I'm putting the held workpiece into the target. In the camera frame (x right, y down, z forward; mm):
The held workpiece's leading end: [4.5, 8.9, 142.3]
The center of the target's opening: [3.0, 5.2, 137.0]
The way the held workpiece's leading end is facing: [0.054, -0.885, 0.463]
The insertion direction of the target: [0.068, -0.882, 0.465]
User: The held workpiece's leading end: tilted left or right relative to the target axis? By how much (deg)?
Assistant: 0.8° left
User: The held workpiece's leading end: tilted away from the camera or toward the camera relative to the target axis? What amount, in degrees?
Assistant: 0.2° toward
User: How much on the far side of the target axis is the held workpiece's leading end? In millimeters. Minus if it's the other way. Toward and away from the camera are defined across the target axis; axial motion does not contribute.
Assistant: 6.4
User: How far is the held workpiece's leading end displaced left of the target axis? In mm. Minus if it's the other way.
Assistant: -1.5
